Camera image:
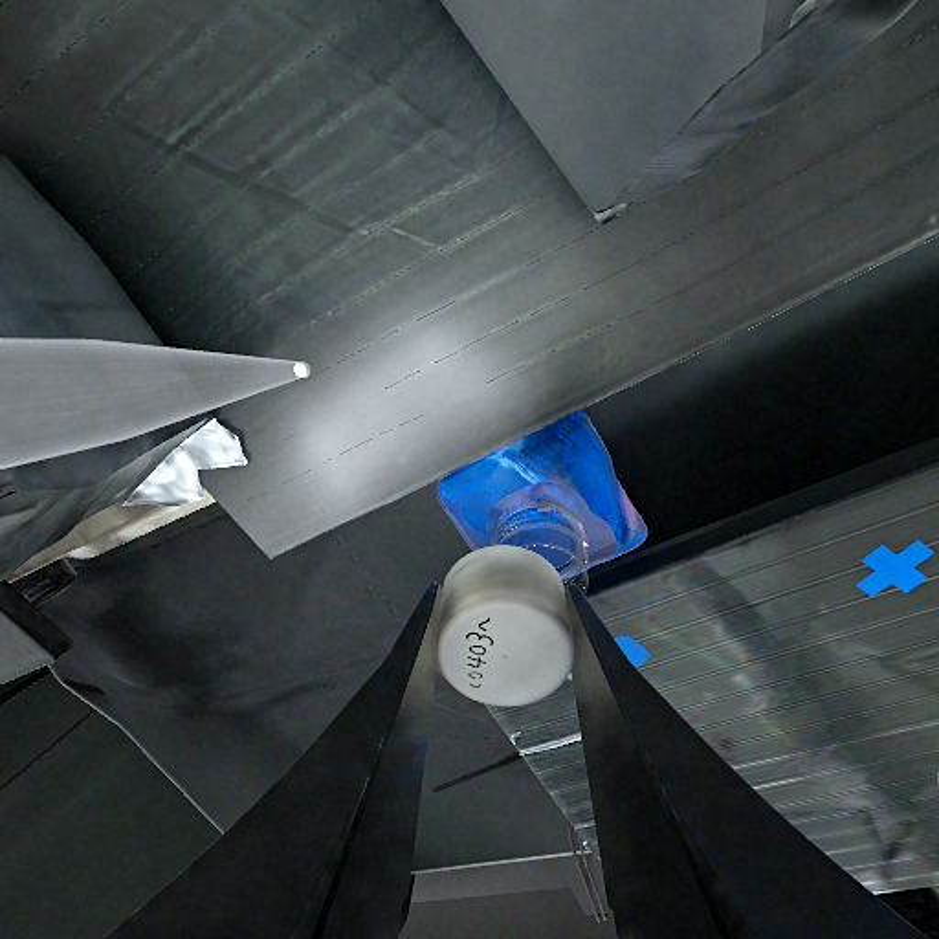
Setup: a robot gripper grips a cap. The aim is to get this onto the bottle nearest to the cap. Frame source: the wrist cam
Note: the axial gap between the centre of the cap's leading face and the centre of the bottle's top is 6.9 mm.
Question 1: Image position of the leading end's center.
[502, 598]
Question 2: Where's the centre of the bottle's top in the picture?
[538, 585]
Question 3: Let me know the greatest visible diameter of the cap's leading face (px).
123
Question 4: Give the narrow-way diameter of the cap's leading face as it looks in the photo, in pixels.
102
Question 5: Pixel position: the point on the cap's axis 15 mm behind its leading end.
[504, 630]
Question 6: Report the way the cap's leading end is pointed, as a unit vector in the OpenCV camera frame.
[0.05, -0.35, 0.94]
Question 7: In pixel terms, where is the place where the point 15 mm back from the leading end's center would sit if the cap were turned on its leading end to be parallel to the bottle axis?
[501, 631]
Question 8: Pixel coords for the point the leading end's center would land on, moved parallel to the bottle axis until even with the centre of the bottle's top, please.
[503, 585]
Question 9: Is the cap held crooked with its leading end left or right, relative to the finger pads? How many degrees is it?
0°
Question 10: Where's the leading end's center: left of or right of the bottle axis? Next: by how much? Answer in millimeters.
11.8 mm left
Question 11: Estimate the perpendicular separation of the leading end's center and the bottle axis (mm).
11.8
